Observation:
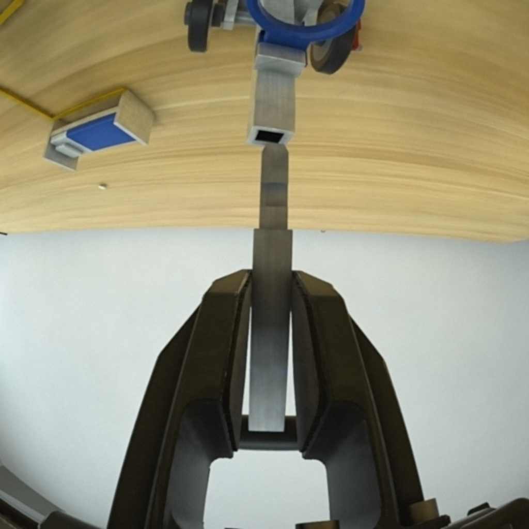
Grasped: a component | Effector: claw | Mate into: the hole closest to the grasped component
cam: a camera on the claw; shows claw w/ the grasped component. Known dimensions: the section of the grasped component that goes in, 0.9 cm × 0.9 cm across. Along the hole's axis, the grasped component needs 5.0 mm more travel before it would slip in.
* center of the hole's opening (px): [269, 138]
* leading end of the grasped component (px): [274, 147]
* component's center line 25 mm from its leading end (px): [273, 215]
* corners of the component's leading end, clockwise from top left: [264, 142], [286, 142], [284, 151], [264, 151]
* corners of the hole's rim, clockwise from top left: [258, 130], [286, 134], [279, 146], [253, 142]
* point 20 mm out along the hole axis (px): [267, 189]
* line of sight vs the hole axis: 62°
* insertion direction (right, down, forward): [0.04, -1.00, 0.03]
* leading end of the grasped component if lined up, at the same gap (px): [268, 150]
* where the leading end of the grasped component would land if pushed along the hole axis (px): [275, 134]
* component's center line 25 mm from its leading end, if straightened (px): [272, 215]

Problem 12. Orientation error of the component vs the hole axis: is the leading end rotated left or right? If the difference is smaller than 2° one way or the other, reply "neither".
neither

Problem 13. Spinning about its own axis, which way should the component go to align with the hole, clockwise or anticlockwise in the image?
It should go clockwise.

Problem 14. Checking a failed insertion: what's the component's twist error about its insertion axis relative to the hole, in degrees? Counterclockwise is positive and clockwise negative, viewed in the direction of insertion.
13°

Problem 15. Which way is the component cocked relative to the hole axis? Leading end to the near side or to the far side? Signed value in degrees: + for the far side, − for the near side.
0

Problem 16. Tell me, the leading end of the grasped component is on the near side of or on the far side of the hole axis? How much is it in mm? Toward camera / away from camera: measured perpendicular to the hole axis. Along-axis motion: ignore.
3.2 mm to the near side

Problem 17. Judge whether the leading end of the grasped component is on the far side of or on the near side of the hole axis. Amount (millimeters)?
3.2 mm to the near side
